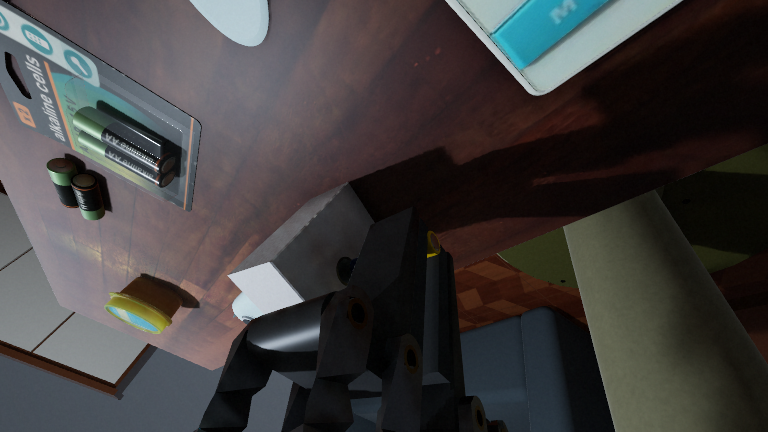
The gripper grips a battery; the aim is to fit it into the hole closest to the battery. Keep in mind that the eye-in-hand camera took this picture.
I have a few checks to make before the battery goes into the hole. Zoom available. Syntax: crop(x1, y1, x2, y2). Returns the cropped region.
crop(280, 220, 380, 320)
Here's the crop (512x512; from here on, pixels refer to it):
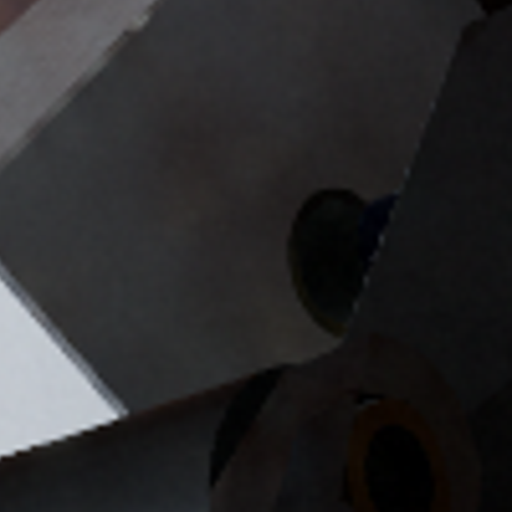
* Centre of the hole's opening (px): [342, 261]
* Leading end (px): [379, 254]
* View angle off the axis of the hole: 47°
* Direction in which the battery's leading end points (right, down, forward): [-0.81, 0.35, 0.48]
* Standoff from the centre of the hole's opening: 2.6 mm
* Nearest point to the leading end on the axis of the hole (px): [363, 256]
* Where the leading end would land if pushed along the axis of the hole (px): [359, 259]

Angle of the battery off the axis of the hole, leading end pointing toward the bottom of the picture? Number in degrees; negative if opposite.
5

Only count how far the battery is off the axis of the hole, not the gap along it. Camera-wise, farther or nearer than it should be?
Farther

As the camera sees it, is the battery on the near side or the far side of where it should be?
the far side
